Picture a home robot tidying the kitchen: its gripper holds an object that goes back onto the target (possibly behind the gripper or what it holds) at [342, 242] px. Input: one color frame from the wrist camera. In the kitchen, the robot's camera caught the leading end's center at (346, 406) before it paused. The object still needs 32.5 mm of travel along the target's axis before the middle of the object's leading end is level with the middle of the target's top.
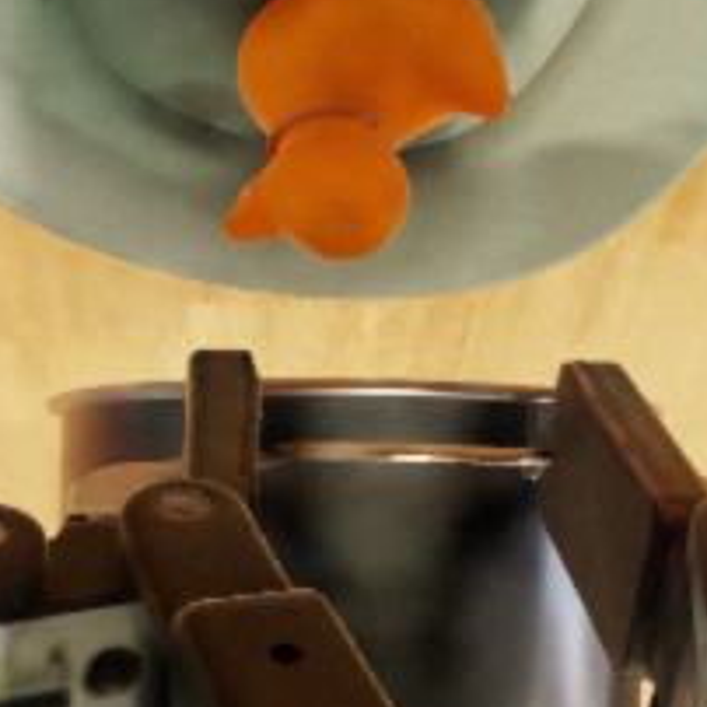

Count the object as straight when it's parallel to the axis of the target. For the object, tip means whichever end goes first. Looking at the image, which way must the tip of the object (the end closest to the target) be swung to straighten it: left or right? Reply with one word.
left
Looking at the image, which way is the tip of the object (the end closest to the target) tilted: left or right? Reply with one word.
right
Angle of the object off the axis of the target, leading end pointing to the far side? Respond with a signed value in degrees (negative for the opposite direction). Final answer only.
-26
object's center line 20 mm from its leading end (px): (344, 531)
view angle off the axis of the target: 53 degrees
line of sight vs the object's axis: 85 degrees
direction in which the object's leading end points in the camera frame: [0.02, -1.00, 0.05]
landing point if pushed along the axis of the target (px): (343, 243)
